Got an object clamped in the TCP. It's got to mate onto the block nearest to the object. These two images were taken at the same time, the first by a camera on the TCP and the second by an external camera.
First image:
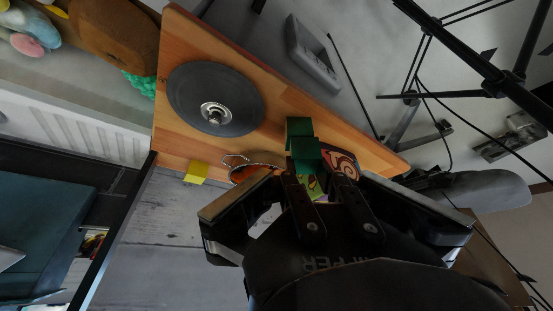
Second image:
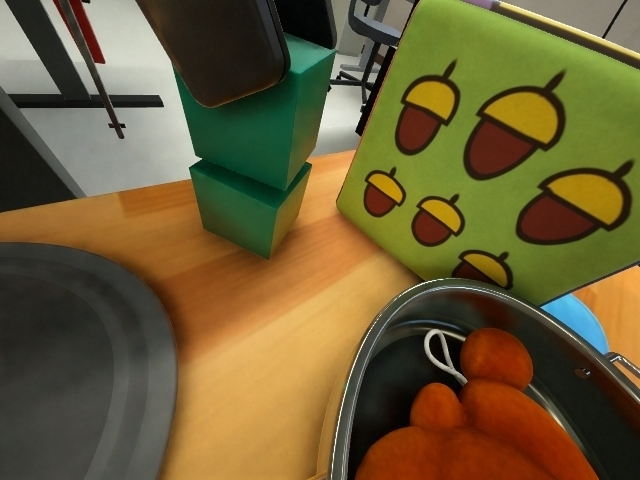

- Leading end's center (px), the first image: (302, 145)
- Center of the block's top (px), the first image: (298, 144)
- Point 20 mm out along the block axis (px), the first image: (300, 158)
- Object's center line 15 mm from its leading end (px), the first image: (304, 156)
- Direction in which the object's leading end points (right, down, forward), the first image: [0.01, -0.80, 0.60]
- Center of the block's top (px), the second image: (258, 165)
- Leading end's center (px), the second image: (262, 151)
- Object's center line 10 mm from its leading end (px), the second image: (263, 121)
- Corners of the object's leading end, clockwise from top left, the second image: (194, 156), (245, 120), (315, 148), (284, 192)
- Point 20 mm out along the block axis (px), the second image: (261, 101)
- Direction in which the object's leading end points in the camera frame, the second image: [-0.22, 0.59, 0.77]
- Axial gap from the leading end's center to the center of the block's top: 3 mm
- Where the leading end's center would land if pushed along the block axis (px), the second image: (262, 158)
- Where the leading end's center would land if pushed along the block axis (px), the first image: (302, 143)
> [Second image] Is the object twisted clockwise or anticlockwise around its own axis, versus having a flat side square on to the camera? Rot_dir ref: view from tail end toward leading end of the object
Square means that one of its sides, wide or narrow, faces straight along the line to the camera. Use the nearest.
Clockwise
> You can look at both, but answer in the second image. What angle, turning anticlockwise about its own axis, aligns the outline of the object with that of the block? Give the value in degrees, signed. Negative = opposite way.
-3
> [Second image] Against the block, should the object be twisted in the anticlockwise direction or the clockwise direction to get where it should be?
clockwise
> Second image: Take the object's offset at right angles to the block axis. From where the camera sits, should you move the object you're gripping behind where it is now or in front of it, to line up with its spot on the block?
In front
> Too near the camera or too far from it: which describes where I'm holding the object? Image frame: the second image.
Too far from it.
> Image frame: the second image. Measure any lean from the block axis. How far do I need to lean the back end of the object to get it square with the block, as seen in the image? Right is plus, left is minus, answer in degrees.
3°
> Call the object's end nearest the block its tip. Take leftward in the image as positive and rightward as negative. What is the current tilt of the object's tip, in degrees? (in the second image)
-3°
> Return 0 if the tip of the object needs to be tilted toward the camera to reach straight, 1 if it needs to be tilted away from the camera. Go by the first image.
0
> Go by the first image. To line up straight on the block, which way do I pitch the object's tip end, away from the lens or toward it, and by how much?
Toward the lens, 3°
